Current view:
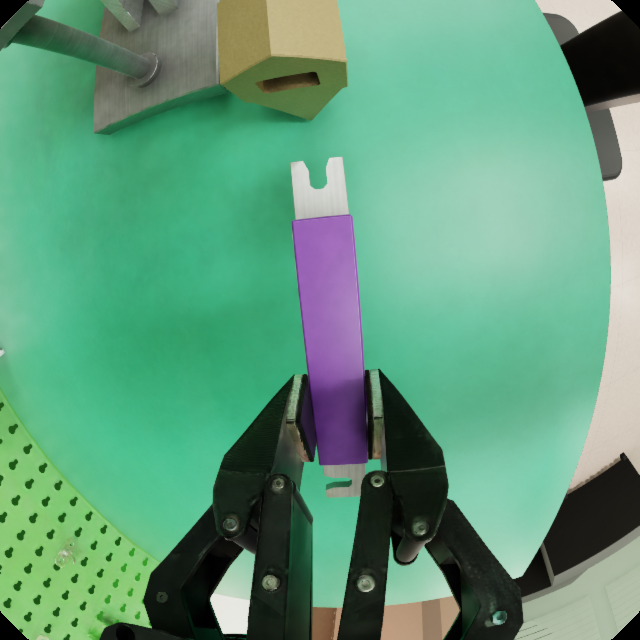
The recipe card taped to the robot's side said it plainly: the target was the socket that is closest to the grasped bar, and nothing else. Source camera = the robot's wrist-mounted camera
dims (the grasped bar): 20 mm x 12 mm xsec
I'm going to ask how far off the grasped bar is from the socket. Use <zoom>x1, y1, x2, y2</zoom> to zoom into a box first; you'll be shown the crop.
<zoom>120, 10, 480, 370</zoom>
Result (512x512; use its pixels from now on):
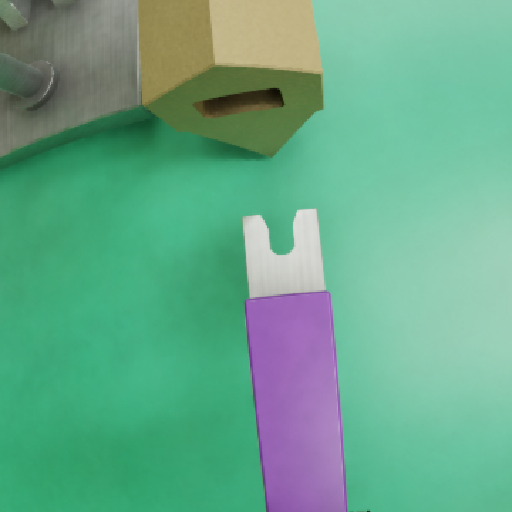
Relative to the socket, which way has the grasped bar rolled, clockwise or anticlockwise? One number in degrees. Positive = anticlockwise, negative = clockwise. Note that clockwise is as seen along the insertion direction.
-3
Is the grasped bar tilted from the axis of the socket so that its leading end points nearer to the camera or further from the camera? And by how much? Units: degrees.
further, 11°
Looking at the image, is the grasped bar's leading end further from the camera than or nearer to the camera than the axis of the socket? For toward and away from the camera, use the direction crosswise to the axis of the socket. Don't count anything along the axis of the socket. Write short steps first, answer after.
Leading end at (279, 214), socket at (239, 103)
Gap along the axis ≈ 33.1 mm
Pushed straight in, it lands at (266, 93)
Its miss has a component of 7.1 px nearer to the camera
Scale that way ≈ 1.44 px/mm
Offset = 7.1 / 1.44 = 4.9 mm
Final answer: nearer
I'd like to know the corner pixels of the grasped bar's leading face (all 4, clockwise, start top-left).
(241, 216), (316, 207), (316, 212), (244, 221)
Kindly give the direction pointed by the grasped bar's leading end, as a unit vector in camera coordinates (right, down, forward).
[-0.10, -0.97, -0.20]
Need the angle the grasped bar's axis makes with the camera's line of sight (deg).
71°
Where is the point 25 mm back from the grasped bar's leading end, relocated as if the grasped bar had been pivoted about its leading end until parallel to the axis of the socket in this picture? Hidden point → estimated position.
(289, 313)
